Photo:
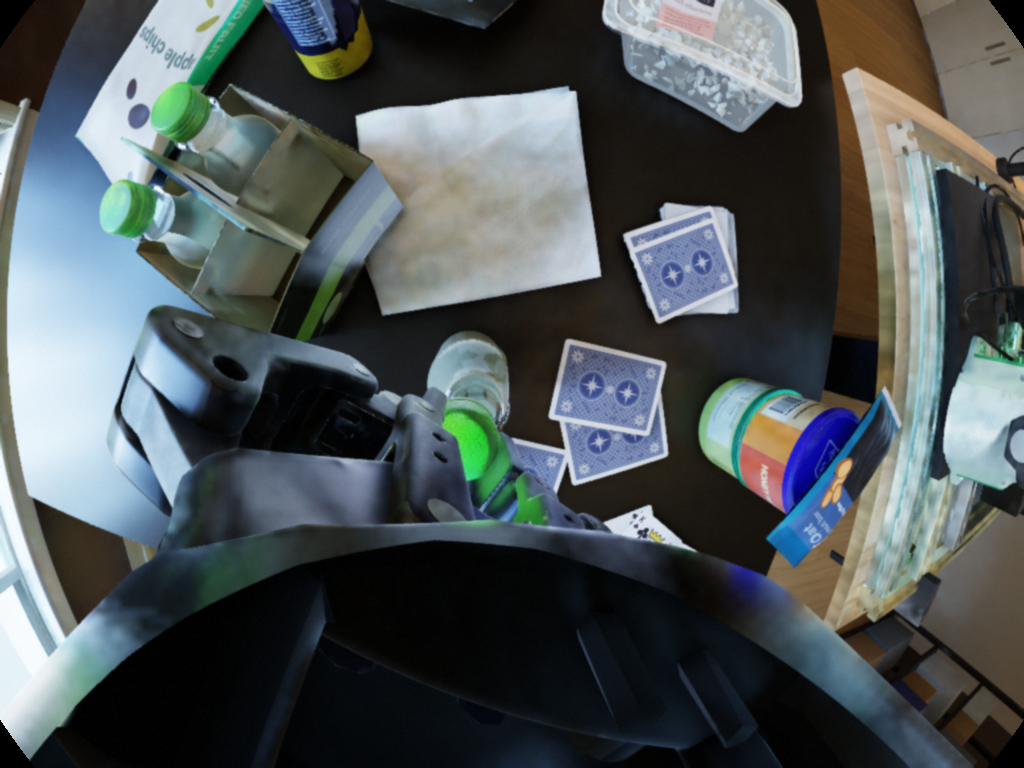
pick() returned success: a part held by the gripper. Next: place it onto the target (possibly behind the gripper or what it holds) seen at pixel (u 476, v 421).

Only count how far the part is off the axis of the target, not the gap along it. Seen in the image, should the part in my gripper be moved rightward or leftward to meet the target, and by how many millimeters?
Rightward, 6.2 mm

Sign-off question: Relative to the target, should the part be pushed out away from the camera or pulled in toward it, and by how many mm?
In toward the camera, 1.8 mm

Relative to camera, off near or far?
Far

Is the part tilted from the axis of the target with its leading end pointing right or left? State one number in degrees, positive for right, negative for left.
-1
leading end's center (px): [460, 431]
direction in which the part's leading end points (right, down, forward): [-0.13, -0.17, 0.98]
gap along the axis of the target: 5.7 mm
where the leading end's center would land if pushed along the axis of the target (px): [460, 427]
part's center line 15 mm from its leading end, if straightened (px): [460, 445]
